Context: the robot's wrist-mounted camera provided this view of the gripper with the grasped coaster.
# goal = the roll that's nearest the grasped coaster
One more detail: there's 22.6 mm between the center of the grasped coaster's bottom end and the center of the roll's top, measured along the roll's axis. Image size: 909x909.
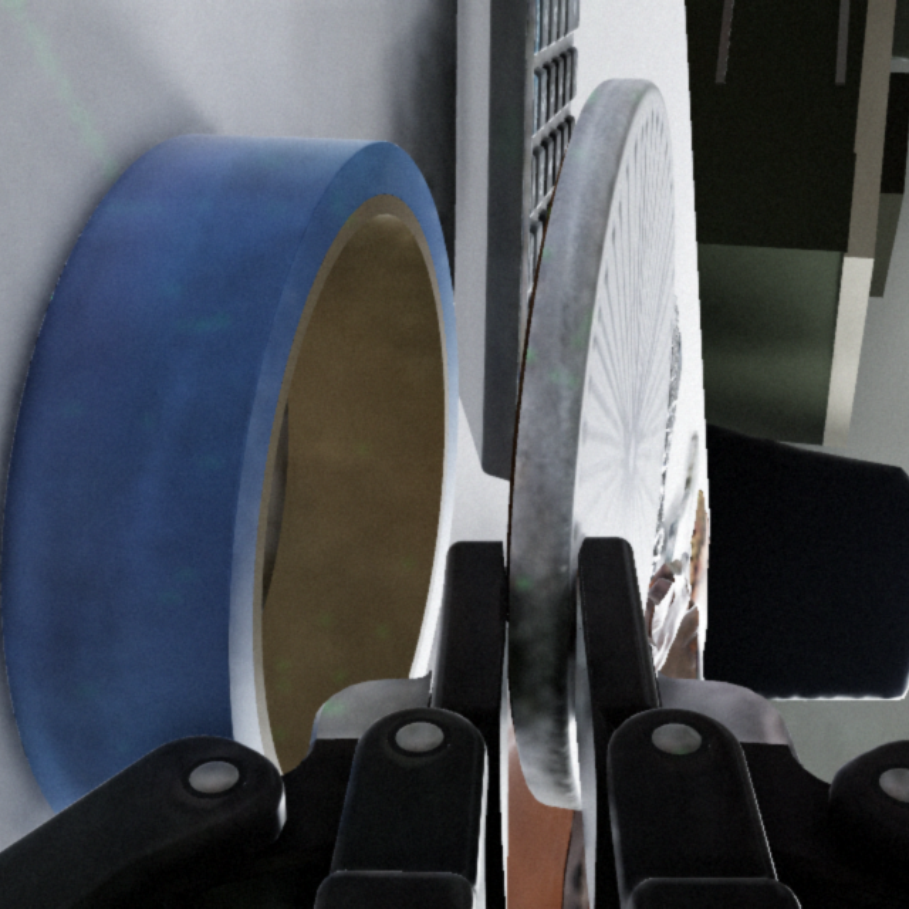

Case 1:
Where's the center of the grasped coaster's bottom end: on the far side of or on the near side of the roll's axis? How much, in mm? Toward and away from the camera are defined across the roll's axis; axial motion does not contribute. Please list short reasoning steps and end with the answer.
Leading end at (578, 443), roll at (370, 512)
Gap along the axis ≈ 22.6 mm
Pushed straight on, it lands at (429, 429)
Its miss has a component of 50.2 px to the far side
Scale that way ≈ 1.9 px/mm
Offset = 50.2 / 1.9 = 26.4 mm
So: Far side, 26.4 mm

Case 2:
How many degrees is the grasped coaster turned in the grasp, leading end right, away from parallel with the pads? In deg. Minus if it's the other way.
-77

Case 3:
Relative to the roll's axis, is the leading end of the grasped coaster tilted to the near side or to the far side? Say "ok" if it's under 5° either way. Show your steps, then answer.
Leading end at (578, 443)
10 mm back along its center line: (647, 449)
If it were straight, that would be at (647, 450)
The difference has a component of 0.1 px to the near side
At about 0.72 px/mm, that's 0.1 / 0.72 = 0.1 mm
Its tail end leans asin(0.1 / 10) = 1° that way, so its leading end points to the far side
So: ok

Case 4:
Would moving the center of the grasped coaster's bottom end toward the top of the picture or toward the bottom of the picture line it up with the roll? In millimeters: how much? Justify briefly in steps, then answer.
Leading end at (578, 443), roll at (370, 512)
Gap along the axis ≈ 22.6 mm
Pushed straight on, it lands at (429, 429)
Its miss has a component of 88.1 px toward the top of the picture
Scale that way ≈ 7.07 px/mm
Offset = 88.1 / 7.07 = 12.5 mm
So: Down, 12.5 mm

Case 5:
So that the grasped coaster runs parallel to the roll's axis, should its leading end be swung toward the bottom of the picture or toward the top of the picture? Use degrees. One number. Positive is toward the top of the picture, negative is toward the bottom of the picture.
0

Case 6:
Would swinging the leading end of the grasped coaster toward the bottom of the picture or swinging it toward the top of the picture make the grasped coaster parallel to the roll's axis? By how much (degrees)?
0°

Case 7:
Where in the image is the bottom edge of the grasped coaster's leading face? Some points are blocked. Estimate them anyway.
(545, 793)

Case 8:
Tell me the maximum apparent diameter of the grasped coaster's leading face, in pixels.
720 px

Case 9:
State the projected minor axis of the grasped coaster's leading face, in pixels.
115 px

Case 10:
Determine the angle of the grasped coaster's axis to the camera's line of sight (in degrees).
81°
